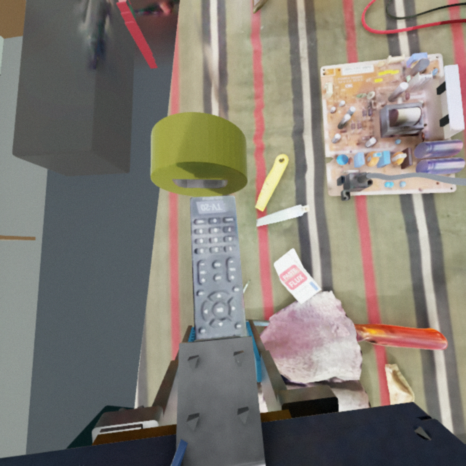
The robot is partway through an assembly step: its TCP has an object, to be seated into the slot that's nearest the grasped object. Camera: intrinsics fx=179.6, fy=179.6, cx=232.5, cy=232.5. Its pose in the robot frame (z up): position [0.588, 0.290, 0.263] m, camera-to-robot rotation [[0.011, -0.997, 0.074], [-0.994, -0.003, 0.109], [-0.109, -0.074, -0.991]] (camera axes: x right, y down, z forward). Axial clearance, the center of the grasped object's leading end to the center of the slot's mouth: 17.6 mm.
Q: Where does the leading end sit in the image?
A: [212, 199]
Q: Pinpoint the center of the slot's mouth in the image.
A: [201, 184]
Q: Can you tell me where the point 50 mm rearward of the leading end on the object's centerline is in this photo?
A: [215, 249]
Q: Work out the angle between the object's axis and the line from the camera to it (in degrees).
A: 72°
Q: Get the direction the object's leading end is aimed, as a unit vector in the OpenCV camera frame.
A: [-0.07, -0.99, 0.11]
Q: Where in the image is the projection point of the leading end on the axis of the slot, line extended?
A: [201, 200]
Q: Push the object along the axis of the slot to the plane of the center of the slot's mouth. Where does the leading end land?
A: [212, 181]
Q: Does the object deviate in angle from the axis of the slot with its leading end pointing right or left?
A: left
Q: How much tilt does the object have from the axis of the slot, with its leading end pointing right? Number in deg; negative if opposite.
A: -3
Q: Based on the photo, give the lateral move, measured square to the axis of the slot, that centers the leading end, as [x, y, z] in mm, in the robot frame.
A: [-0.4, 12.8, -4.3]
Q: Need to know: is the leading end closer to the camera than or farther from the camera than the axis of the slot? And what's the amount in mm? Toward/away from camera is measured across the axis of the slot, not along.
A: Can't tell exactly from this view: probably between 10 mm closer and 3 mm farther. I'd look again from closer, or from another side.
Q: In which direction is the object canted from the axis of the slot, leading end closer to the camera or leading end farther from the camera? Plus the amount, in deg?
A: farther, 3°
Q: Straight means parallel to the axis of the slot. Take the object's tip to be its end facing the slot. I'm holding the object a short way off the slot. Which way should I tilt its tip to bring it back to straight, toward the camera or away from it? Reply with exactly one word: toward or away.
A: toward
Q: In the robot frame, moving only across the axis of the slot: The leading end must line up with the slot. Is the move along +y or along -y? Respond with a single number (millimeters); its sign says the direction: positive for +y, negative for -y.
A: 13
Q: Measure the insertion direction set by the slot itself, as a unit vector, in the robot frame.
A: [1.00, 0.03, 0.00]
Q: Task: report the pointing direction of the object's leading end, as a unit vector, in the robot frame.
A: [1.00, 0.09, -0.03]
